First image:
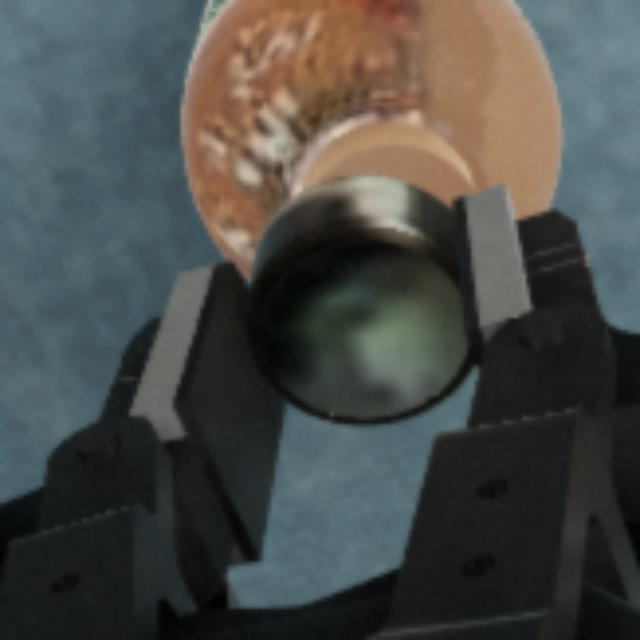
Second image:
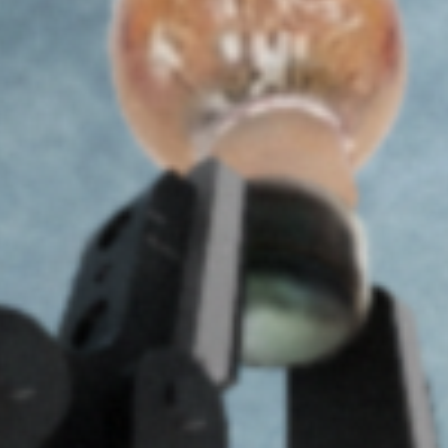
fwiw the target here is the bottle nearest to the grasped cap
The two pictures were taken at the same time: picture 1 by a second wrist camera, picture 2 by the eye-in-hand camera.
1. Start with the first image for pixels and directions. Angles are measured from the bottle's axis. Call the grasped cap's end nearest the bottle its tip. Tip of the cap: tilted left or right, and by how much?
Right by 4°
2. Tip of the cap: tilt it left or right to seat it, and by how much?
Left by 4°
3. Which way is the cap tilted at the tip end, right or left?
Right
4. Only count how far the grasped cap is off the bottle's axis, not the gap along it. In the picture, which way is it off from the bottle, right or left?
left
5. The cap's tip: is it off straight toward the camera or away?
Toward, by 8°.
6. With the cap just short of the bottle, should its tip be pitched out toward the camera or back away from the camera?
Back away from the camera
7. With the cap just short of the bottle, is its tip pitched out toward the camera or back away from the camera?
Out toward the camera
